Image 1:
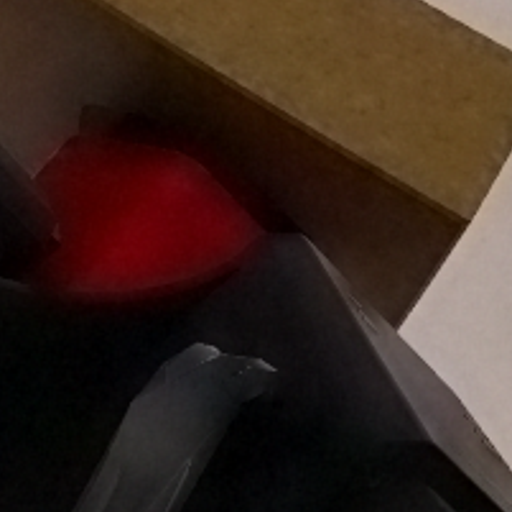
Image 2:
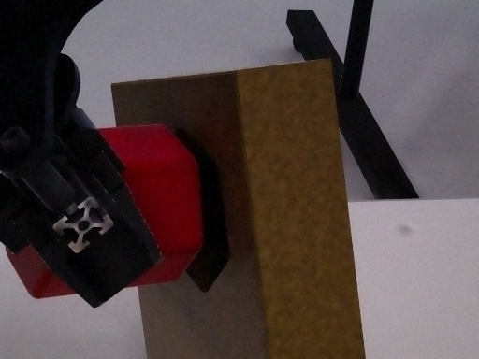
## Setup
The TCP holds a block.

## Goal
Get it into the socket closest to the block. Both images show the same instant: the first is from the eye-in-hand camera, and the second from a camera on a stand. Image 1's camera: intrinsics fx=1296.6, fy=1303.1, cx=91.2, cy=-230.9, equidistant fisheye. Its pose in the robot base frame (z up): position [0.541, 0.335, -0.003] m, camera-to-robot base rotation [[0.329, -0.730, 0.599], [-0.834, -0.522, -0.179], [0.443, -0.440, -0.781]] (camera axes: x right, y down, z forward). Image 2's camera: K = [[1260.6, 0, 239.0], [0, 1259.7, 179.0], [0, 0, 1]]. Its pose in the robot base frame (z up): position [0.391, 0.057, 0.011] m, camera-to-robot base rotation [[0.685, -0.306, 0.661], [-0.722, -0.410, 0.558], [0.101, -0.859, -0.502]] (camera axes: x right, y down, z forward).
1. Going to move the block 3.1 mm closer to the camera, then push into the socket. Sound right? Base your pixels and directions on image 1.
Not yet. That move goes the wrong way. Swing the block's rear end 5° farther from the camera, pivoting on its leading end. Shift the block 3.1 mm farther from the camera. Then slide it straight in.
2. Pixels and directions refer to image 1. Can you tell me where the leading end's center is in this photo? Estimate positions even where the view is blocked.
[171, 233]
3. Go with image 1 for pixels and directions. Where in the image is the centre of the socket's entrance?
[187, 214]
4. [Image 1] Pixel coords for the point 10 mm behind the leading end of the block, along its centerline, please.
[134, 281]
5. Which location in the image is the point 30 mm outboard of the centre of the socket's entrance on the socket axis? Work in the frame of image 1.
[67, 361]
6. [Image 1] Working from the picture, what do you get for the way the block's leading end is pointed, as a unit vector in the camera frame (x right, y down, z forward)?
[0.56, -0.47, 0.68]
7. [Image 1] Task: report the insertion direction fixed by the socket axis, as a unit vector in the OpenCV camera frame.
[0.59, -0.52, 0.62]
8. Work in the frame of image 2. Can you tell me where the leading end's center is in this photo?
[172, 202]
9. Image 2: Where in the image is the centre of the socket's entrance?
[192, 209]
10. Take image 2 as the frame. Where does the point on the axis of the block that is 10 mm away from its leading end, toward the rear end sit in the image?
[139, 205]
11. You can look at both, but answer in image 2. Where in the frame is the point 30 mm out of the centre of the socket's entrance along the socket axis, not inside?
[89, 228]
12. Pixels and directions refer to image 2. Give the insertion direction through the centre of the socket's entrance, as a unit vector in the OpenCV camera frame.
[0.89, -0.15, 0.44]
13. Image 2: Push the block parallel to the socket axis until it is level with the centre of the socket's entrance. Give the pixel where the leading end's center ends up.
[191, 198]
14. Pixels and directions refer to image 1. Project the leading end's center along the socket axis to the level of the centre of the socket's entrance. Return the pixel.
[193, 206]
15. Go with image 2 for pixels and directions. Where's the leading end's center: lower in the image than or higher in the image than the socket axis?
Higher
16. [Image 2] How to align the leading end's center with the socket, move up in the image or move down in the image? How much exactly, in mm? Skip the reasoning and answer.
Down, 3.0 mm
